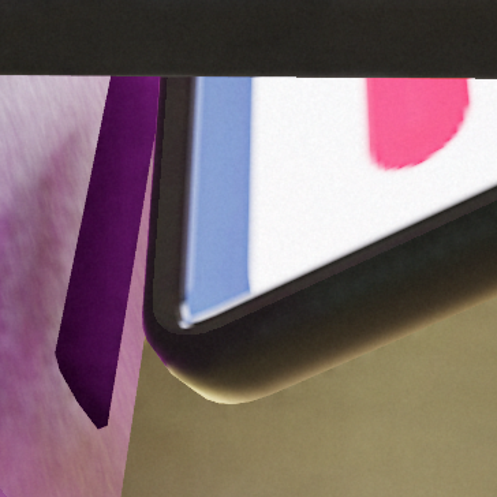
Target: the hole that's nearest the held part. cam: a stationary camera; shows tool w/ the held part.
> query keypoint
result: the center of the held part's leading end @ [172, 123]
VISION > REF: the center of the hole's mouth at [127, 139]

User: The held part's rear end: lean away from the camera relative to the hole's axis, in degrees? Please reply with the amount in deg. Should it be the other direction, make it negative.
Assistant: -6

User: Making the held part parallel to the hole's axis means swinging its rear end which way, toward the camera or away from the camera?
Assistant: Away

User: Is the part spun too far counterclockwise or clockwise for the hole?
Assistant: Counterclockwise

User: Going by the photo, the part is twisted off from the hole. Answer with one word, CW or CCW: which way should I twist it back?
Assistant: CW
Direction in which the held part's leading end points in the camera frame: [-0.79, 0.36, 0.49]
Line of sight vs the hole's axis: 71°
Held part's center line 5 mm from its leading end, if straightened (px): [219, 106]
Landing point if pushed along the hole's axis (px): [128, 138]
